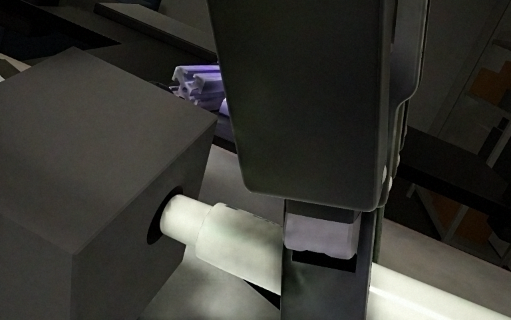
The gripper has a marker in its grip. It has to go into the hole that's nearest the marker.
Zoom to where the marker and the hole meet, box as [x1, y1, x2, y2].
[100, 140, 280, 320]
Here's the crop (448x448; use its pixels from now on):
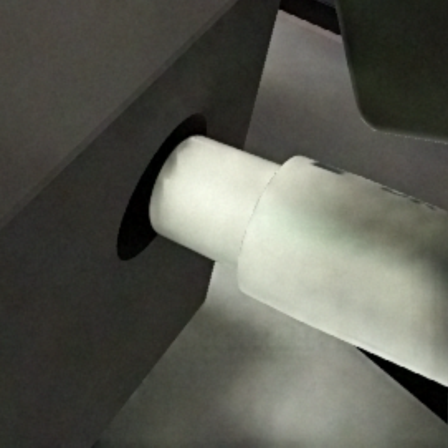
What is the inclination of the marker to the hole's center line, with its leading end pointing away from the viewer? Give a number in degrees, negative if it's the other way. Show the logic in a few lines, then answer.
If it were straight, the marker would be seen about 74° from end-on
It's seen about 67° from end-on
Its tail end leans 74 - 67 = 7° toward the viewer, so its leading end points away from the viewer
So: 7
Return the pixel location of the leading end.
(174,182)
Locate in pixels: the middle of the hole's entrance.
(163,186)
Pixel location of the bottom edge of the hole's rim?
(122,260)
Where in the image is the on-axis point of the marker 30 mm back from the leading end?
(391,273)
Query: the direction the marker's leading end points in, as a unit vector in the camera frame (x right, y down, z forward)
[-0.90, -0.33, 0.28]
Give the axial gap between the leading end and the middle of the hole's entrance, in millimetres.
1.3 mm
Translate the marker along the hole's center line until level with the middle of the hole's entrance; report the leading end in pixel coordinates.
(166,177)
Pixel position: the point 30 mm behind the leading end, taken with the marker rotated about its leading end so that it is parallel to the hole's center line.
(386,294)
